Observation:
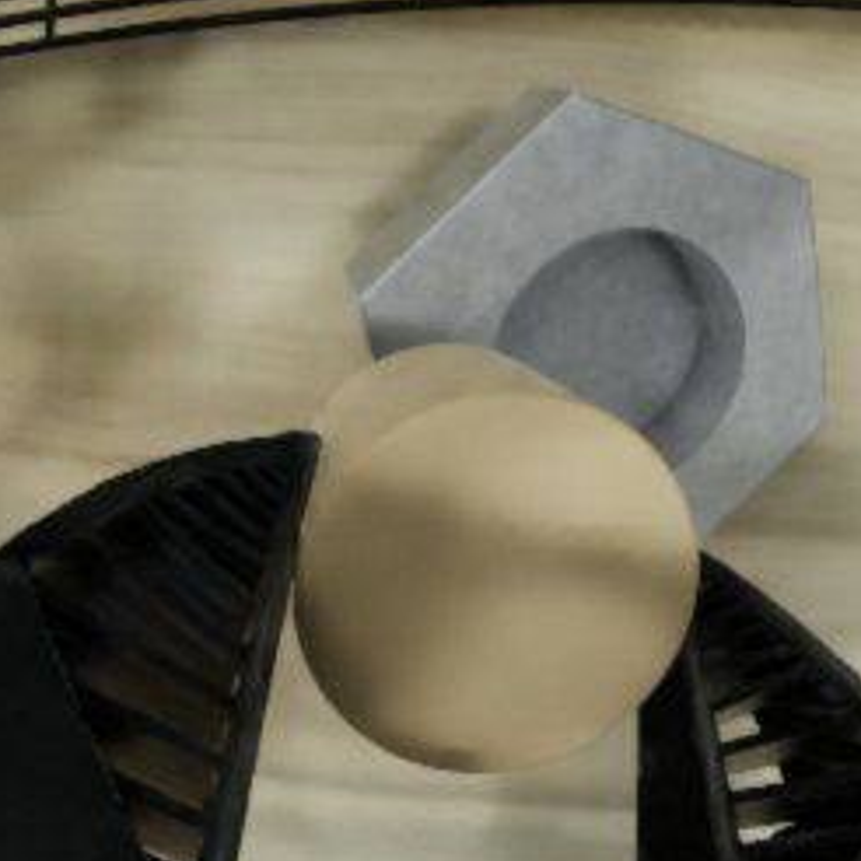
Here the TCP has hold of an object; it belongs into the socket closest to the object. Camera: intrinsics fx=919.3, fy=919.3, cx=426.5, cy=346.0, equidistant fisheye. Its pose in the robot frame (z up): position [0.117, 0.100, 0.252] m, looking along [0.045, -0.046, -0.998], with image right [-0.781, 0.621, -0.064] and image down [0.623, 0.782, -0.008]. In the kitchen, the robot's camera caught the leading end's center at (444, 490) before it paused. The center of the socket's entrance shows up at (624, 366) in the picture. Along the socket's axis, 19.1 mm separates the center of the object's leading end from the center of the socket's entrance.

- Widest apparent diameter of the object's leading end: 294 px
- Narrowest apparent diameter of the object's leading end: 278 px
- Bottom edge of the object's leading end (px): (447, 625)
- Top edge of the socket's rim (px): (632, 227)
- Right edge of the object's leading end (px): (586, 478)
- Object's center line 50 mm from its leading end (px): (496, 581)
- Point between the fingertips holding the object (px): (506, 487)
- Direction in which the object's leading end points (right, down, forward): [-0.13, -0.11, 0.98]
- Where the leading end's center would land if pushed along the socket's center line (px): (426, 450)

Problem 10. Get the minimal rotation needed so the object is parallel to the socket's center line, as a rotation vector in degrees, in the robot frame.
[-11, 4, -2]

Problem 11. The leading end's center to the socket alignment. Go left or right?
Right

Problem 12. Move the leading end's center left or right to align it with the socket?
Right

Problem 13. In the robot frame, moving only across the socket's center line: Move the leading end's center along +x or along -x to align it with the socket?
-x

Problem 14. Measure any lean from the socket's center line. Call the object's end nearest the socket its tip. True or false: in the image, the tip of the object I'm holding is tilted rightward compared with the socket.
True

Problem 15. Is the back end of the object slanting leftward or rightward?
It slants leftward.

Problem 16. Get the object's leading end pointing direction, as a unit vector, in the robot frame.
[0.08, -0.22, -0.97]

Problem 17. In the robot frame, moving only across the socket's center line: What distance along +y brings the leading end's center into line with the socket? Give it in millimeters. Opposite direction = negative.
12.8

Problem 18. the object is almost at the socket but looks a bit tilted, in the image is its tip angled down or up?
its tip is angled down.

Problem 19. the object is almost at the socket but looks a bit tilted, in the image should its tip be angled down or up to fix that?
its tip should be angled up.

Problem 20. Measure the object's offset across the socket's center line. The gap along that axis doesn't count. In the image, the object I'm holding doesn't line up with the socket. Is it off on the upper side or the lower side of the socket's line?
lower

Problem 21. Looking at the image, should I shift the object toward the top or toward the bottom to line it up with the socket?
Shift it toward the top of the image.
